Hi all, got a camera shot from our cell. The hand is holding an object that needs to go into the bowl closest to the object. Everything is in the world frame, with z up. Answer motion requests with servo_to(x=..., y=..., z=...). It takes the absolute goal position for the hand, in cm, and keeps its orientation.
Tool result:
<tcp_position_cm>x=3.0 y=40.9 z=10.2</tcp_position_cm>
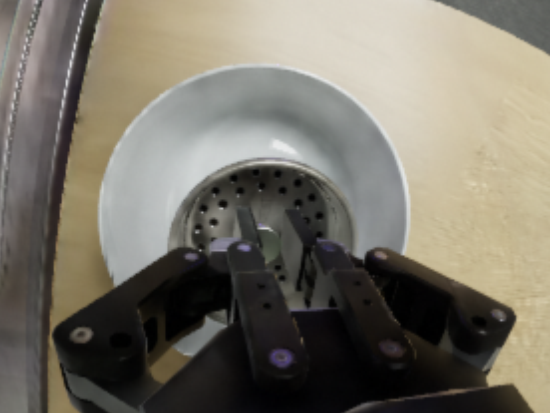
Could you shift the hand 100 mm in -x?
servo_to(x=-7.0, y=40.9, z=10.2)
